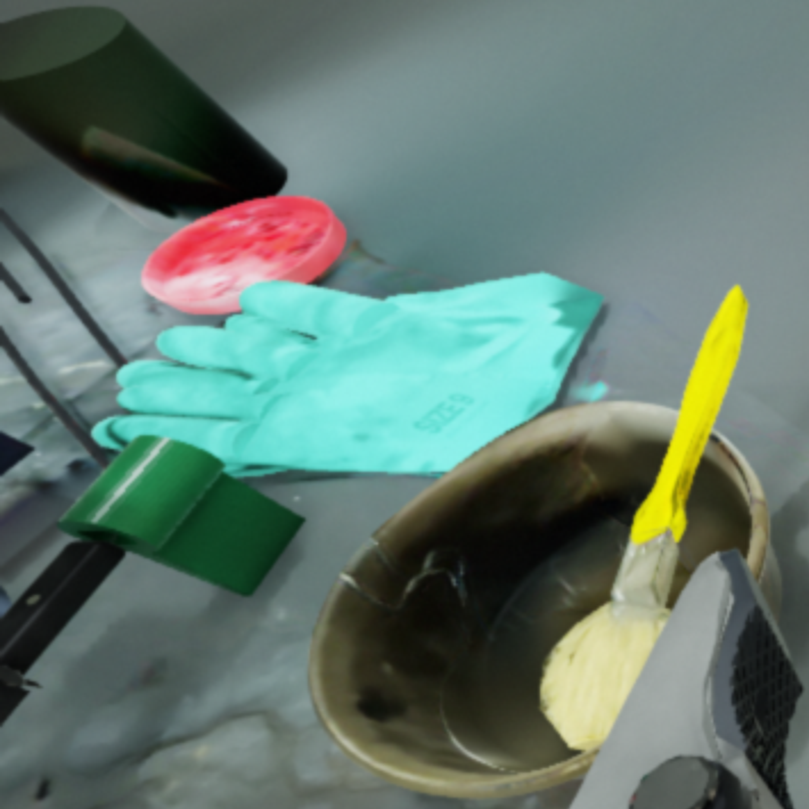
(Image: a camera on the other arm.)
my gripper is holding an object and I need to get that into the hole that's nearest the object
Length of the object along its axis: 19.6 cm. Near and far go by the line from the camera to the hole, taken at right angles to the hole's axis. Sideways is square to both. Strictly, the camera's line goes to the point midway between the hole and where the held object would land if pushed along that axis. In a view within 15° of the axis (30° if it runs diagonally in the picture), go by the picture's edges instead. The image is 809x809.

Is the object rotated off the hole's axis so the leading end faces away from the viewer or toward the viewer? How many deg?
away, 1 degree
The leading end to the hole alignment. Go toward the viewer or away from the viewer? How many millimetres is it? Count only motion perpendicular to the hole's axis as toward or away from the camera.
Unclear from this view: probably between 9.0 mm toward and 5.0 mm away. A closer look or another angle would help.
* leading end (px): (102, 543)
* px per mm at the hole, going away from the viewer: 0.7
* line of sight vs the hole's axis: 74 degrees
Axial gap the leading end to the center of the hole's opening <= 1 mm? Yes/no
no
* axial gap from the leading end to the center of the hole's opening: 3.0 mm
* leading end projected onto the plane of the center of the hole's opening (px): (107, 538)
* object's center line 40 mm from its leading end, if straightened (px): (29, 628)
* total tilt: 1 degree
